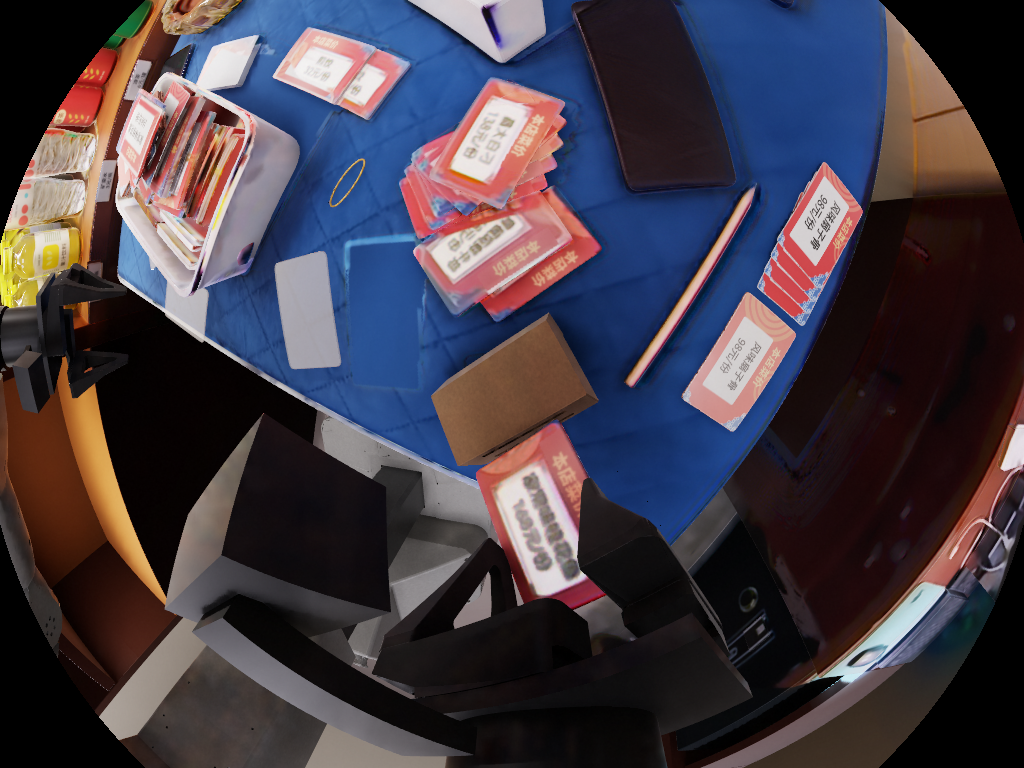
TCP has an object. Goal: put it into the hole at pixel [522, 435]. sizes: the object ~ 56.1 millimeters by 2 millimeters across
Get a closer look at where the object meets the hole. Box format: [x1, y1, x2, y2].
[350, 320, 660, 630]
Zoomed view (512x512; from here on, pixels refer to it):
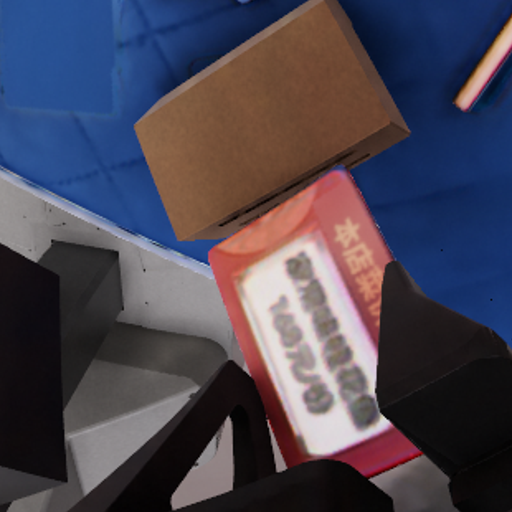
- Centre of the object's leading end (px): (272, 209)
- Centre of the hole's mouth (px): (285, 190)
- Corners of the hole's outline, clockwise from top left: (216, 226), (354, 149), (358, 150), (223, 226)
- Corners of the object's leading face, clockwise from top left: (206, 250), (340, 162), (342, 164), (210, 252)
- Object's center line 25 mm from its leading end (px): (301, 276)
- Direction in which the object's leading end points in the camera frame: [-0.35, -0.73, 0.59]
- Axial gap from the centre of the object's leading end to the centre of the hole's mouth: 8.1 mm
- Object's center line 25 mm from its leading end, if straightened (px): (304, 280)
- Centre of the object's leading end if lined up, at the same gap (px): (294, 210)
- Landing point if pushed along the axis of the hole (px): (262, 187)
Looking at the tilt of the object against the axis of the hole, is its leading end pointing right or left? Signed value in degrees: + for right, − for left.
1
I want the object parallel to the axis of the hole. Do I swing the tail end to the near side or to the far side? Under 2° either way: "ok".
Far side
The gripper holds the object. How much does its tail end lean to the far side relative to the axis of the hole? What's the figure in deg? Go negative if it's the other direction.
-17
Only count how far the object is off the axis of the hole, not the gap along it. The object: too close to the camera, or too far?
Too close
